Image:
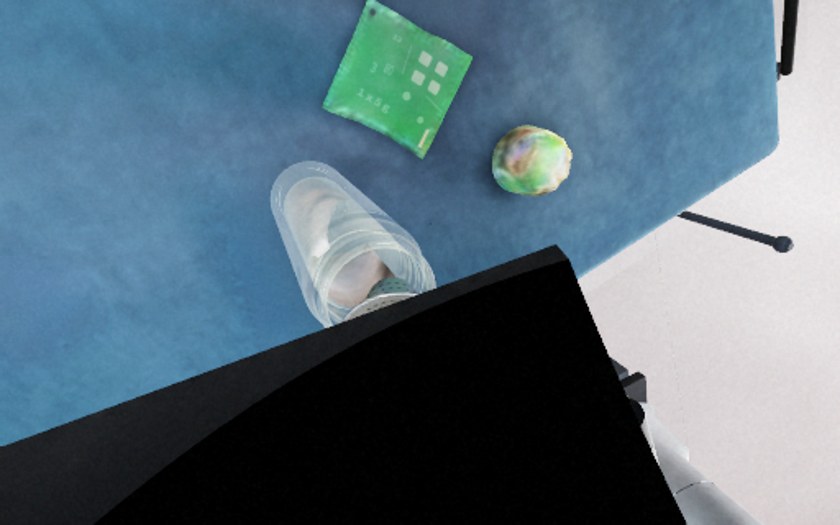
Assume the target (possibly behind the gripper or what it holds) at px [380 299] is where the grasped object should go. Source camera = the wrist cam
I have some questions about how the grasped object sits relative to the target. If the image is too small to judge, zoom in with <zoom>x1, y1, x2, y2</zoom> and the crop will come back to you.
<zoom>270, 220, 480, 430</zoom>
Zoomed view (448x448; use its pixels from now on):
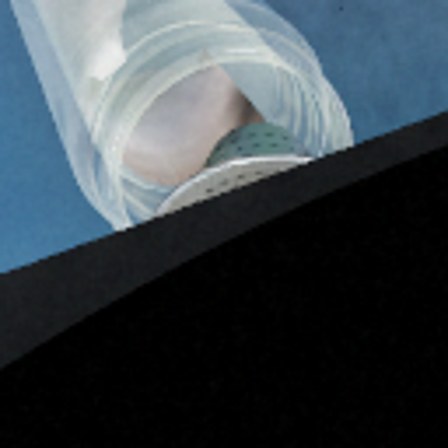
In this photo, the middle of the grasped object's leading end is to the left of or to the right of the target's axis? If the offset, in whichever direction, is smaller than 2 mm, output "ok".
right
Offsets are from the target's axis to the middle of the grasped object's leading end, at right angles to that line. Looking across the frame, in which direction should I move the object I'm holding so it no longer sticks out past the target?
To the left.
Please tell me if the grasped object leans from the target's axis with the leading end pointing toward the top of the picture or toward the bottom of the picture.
up
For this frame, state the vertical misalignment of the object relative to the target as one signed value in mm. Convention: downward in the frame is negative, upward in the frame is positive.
+4.2 mm
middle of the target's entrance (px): (234, 170)
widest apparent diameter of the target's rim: 231 px
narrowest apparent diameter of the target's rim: 198 px
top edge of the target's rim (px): (230, 61)
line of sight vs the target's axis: 30°
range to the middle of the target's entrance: 21.9 cm
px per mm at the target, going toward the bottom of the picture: 4.2
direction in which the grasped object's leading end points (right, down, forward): [-0.12, -0.58, 0.81]
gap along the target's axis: 6.1 mm
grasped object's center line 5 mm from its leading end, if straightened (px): (265, 171)
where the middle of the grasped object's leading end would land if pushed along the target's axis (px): (249, 149)
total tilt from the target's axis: 20°
